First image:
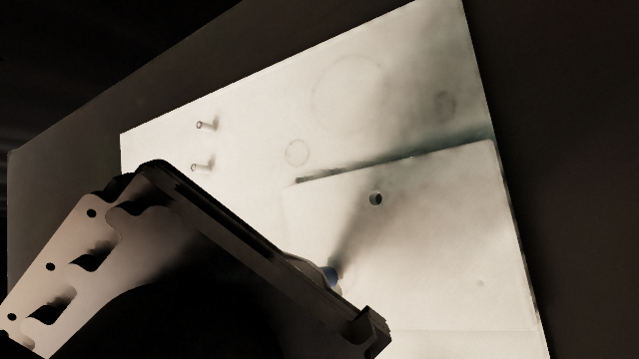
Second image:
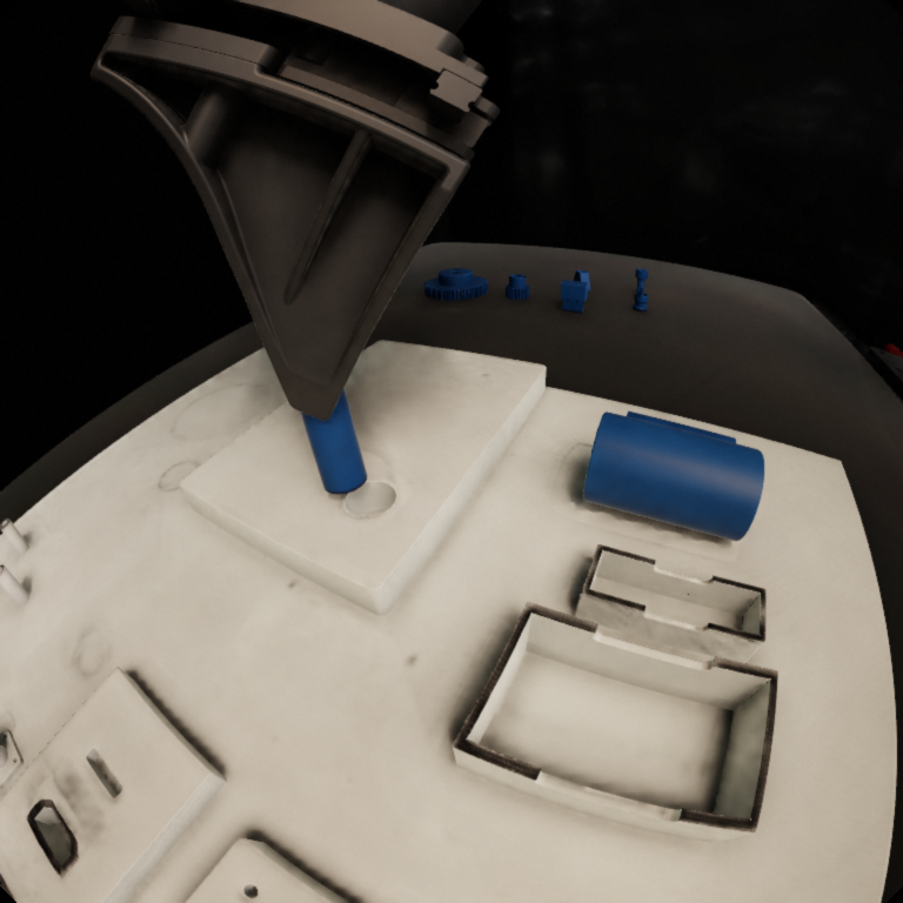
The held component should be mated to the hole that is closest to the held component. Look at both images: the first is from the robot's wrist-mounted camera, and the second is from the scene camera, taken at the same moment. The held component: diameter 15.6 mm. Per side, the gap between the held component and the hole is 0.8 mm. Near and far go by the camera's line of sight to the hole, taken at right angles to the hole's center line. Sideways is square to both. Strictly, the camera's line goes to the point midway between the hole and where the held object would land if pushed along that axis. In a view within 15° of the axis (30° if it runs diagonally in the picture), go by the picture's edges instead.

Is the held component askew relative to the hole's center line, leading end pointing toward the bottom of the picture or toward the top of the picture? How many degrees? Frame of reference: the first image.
down, 5°
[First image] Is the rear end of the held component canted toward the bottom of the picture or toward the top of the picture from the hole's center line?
up
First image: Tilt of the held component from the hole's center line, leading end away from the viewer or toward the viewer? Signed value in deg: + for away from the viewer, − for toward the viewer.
7
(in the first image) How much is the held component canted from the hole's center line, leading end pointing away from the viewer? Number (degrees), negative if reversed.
7
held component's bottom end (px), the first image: (328, 277)
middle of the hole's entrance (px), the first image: (330, 292)
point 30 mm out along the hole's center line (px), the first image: (309, 304)
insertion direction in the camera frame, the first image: [0.47, 0.08, 0.88]
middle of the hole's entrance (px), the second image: (370, 497)
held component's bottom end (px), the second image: (345, 482)
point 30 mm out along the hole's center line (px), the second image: (353, 422)
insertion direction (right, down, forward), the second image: [0.06, 0.80, 0.59]
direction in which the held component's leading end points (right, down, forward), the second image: [0.13, 0.87, 0.48]
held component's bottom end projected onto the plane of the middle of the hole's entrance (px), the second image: (347, 487)
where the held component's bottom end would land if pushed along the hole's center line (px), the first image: (329, 276)
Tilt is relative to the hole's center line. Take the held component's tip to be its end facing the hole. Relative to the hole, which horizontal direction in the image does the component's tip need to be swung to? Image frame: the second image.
Left
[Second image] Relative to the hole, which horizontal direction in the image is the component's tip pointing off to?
Right
